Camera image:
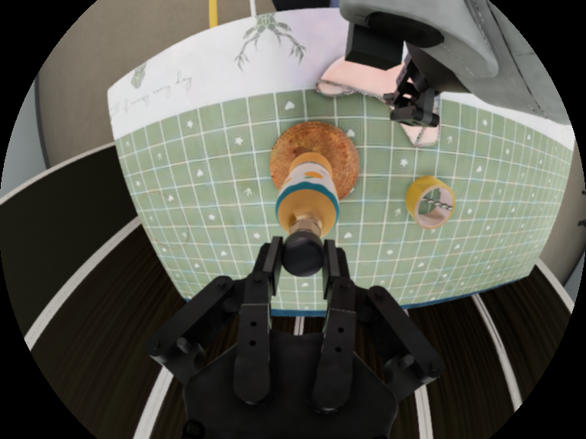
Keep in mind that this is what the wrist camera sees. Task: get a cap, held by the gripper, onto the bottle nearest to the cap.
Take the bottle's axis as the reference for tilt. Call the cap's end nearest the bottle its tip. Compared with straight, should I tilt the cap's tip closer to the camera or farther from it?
Closer to the camera.
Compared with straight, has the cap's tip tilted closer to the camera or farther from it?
Farther from the camera.
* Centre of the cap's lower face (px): (303, 248)
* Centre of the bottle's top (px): (304, 241)
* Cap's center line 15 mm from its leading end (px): (302, 258)
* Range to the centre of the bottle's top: 15.7 cm
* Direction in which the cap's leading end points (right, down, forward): [0.09, -0.34, 0.94]
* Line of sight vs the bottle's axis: 36°
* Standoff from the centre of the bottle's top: 7.9 mm
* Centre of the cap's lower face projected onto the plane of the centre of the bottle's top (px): (304, 241)
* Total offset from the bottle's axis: 0.4 mm
